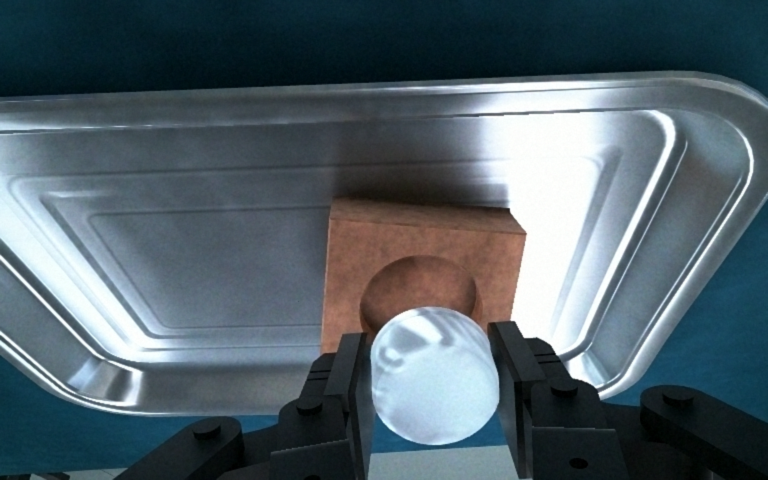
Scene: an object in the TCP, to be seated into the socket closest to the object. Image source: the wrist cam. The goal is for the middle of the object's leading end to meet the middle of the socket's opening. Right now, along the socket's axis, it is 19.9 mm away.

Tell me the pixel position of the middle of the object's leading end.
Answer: (430, 358)
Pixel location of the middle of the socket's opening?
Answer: (421, 312)
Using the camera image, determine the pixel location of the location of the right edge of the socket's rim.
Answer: (482, 299)
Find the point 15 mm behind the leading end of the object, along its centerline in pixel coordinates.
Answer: (433, 393)
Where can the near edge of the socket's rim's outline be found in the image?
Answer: (409, 255)
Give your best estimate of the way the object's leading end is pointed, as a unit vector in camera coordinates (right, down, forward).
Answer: [0.02, -0.38, 0.92]
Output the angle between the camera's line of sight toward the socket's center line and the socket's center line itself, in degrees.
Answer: 27.8°
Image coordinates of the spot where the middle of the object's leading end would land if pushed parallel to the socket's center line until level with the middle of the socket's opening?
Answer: (423, 322)
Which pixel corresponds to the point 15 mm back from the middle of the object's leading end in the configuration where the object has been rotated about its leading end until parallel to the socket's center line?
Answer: (437, 391)
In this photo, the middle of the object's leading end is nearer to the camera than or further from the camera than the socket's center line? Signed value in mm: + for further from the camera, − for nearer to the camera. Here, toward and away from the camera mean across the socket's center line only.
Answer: 3
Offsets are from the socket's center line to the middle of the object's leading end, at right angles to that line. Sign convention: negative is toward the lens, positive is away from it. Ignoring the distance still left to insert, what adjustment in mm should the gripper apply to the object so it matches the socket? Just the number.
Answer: -3
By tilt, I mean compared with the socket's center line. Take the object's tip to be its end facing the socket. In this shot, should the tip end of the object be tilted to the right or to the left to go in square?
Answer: It should be tilted to the left.
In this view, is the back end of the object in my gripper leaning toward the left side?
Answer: Yes
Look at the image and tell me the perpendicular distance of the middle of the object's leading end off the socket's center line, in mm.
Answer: 3 mm
